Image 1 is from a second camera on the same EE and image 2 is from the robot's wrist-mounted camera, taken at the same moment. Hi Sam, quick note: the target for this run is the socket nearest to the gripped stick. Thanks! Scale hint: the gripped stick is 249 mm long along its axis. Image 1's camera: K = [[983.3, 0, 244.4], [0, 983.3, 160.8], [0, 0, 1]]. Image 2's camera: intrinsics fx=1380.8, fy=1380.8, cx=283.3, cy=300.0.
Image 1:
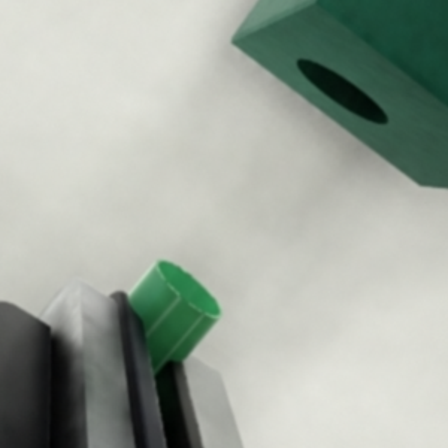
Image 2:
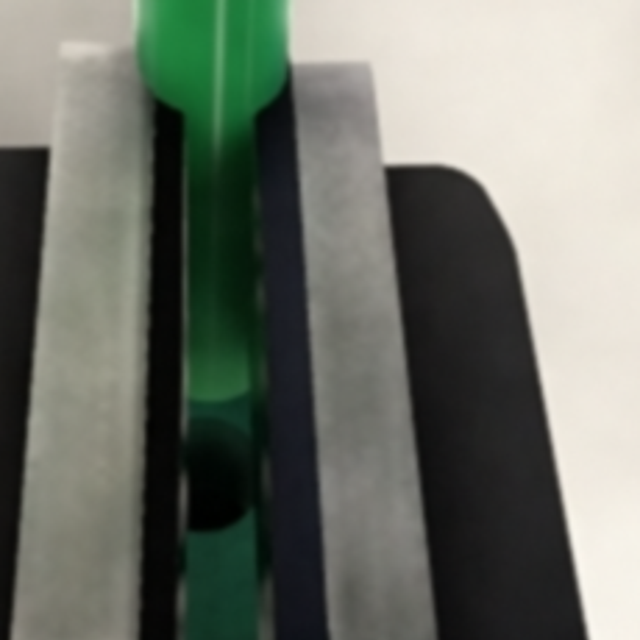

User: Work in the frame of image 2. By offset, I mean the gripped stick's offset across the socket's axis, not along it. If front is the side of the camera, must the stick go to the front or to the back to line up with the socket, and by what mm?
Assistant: To the front, 2.5 mm.
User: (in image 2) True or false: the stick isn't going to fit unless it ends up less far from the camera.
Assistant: True
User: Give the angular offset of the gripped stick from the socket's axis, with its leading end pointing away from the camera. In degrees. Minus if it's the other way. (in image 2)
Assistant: -16
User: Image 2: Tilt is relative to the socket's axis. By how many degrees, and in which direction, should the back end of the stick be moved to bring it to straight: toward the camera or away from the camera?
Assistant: 16°, toward the camera
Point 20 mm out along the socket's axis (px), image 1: (219, 270)
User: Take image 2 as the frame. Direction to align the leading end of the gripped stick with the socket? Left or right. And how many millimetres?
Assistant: 0.4 mm left
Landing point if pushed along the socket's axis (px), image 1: (327, 88)
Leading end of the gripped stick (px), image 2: (210, 353)
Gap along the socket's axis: 22.9 mm
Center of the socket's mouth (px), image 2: (201, 473)
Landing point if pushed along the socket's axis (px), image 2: (207, 444)
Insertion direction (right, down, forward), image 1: [0.57, -0.82, 0.12]
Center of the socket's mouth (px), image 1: (342, 92)
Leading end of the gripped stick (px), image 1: (189, 288)
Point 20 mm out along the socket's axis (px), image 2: (202, 400)
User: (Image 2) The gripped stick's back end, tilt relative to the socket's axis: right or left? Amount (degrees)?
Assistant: 0 degrees
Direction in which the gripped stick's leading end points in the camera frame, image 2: [-0.06, 0.61, 0.79]
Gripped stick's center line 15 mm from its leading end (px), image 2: (214, 207)
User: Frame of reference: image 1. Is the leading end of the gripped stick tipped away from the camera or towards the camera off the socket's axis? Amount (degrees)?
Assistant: 15 degrees towards
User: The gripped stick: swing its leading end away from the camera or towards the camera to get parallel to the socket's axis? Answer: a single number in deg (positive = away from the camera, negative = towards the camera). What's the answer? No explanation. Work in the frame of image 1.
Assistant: 15
